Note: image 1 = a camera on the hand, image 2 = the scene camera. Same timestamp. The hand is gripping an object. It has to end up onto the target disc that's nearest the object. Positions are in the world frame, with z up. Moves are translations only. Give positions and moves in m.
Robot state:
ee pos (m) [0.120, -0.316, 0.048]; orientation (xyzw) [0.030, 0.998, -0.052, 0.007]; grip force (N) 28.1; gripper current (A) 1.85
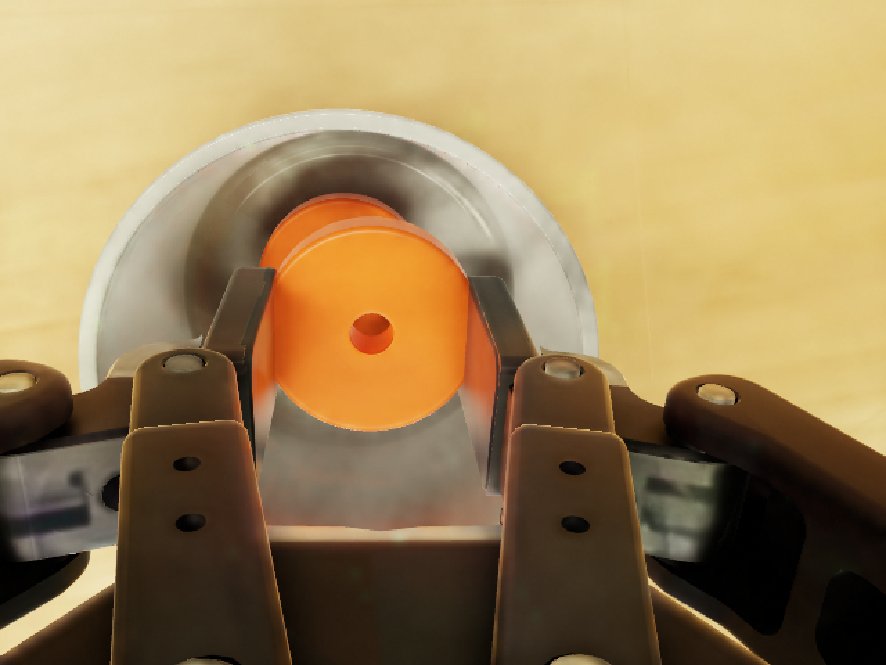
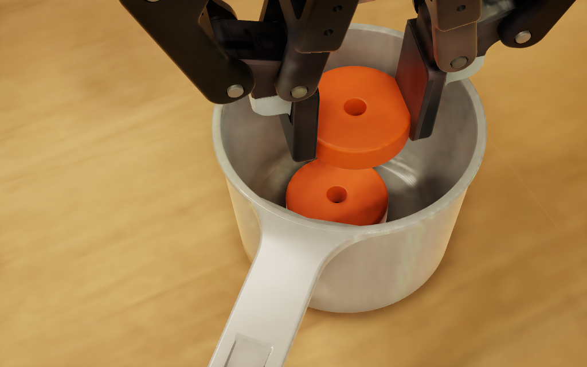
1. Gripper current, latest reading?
1.85 A

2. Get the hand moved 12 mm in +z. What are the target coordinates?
[0.120, -0.316, 0.060]
